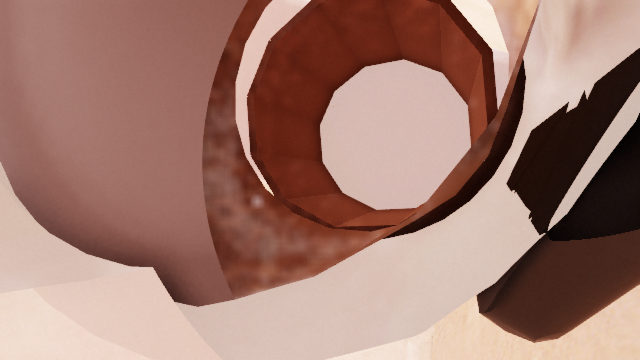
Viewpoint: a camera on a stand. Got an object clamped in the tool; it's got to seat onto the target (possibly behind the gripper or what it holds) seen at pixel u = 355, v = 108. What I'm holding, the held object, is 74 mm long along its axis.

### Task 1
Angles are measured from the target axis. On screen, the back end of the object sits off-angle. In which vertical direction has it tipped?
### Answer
Down

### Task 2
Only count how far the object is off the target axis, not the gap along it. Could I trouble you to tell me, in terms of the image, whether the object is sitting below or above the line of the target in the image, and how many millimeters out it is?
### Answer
Above, 2.0 mm

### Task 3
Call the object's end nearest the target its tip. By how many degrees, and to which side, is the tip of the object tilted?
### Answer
2° to the right

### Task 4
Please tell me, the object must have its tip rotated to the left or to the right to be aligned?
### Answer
To the left.
